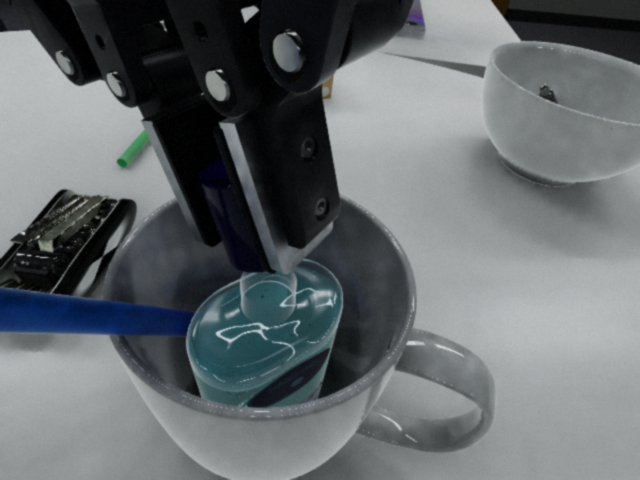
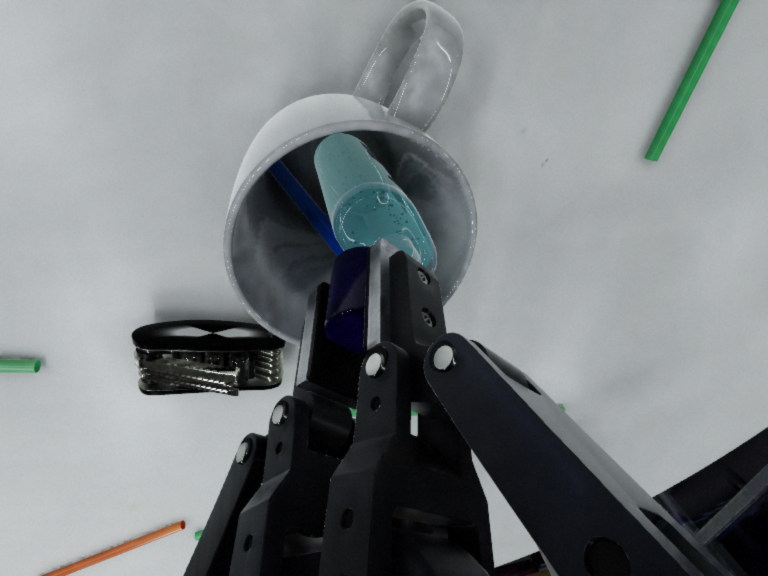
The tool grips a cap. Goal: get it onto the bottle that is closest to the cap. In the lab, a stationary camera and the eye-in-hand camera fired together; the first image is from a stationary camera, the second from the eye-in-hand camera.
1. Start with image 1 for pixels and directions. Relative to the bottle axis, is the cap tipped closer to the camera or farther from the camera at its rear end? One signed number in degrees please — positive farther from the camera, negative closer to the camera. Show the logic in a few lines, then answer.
If it were straight, the cap would be seen about 43° from end-on
It's seen about 56° from end-on
Its rear end leans 56 - 43 = 13° farther from the camera, so its leading end points closer to the camera
So: 13

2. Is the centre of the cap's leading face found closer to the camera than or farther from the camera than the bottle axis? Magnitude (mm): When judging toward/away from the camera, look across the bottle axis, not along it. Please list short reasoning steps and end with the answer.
Image 1: leading end at [267, 248], bottle at [267, 301]
Image 2: leading end at [365, 270], bottle at [392, 253]
Let g be the gap along the axis, d the offset away from image 1's camera, and s the offset to the right in image 1
s ≈ 0.0 mm
In image 1 it looks 15.3 mm out along the axis: 0.58 g + 0.82 d = 15.3
In image 2 it looks 1.0 mm out along the axis: 0.54 g - 0.35 d - 0.77 s = 1.0
Solving: g = 9.6 mm, d = 11.9 mm
So: Farther, 11.9 mm

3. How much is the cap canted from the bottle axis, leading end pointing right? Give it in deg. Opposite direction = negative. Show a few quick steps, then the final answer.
Leading end at [267, 248]
10 mm back along its center line: [258, 219]
If it were straight, that would be at [267, 223]
The difference has a component of 8.8 px left
At about 3.7 px/mm, that's 8.8 / 3.7 = 2.4 mm
Its rear end leans asin(2.4 / 10) = 14° that way, so its leading end points right
So: 14
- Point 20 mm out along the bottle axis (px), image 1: [267, 254]
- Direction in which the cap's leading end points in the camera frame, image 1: [0.17, 0.81, 0.56]
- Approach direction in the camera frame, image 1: [-0.09, 0.70, 0.71]
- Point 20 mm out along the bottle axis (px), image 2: [407, 283]
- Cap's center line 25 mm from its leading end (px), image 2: [362, 329]
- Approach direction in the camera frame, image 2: [-0.22, -0.56, 0.80]
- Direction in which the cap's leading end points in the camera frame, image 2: [0.00, -0.75, 0.67]
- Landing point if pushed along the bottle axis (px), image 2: [360, 256]
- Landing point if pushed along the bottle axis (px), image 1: [267, 269]

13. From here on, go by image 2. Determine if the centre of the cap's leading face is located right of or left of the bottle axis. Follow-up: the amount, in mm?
Left, 11.3 mm

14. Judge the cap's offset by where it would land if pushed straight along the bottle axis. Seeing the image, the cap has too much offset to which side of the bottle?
The left

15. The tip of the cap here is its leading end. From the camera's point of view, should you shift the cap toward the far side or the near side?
The far side

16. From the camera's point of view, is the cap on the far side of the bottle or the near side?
The near side
